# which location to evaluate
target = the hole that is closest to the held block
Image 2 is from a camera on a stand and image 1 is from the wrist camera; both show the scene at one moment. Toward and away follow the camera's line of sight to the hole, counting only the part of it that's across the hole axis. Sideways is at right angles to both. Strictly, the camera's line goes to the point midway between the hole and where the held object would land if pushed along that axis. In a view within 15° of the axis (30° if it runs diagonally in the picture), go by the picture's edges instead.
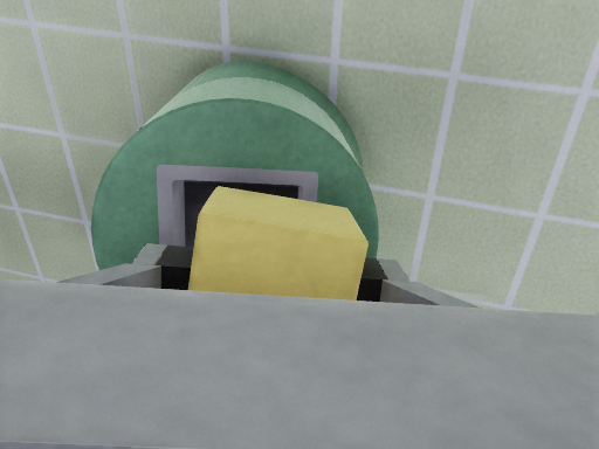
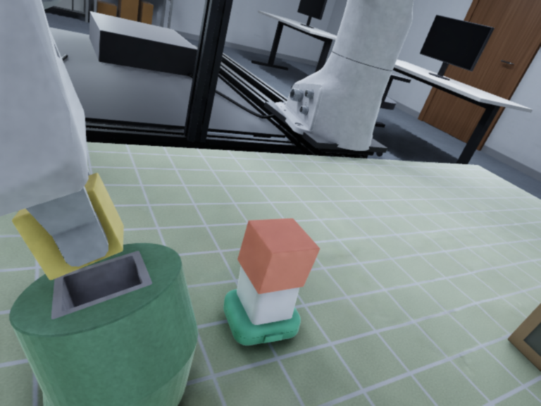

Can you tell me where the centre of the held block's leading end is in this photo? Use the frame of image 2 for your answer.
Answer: (90, 251)
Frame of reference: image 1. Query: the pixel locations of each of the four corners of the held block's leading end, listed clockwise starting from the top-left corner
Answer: (216, 184), (348, 207), (323, 332), (196, 313)
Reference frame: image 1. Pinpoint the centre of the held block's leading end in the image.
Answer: (271, 261)
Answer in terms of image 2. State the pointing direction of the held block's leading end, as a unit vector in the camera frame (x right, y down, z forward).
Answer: [0.27, 0.88, 0.40]
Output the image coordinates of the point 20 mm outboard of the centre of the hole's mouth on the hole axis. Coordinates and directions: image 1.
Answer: (231, 276)
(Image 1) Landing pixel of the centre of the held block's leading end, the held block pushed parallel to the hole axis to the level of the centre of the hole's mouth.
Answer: (271, 241)
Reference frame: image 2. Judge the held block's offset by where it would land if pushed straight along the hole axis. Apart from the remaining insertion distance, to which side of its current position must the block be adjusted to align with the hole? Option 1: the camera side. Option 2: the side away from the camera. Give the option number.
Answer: 1
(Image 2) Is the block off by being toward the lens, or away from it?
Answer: Away from the lens, 9.8 mm.
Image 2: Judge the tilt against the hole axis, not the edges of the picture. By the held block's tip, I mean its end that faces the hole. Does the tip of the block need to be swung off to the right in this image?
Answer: No.
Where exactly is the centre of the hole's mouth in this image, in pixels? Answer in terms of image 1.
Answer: (236, 243)
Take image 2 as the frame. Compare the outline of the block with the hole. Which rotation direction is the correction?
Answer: Counterclockwise
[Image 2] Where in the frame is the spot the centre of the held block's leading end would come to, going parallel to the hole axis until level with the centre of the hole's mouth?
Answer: (97, 272)
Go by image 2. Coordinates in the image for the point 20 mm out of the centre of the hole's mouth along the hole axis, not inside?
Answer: (89, 245)
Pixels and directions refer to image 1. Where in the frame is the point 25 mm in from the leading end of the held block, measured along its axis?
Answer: (273, 294)
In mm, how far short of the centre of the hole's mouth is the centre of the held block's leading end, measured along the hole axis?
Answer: 12.8 mm
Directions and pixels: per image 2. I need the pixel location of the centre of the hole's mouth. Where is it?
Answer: (101, 280)
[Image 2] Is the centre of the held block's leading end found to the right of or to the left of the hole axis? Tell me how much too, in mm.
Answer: left, 0.3 mm
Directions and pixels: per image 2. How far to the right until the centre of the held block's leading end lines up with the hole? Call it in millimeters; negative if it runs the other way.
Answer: 0.3
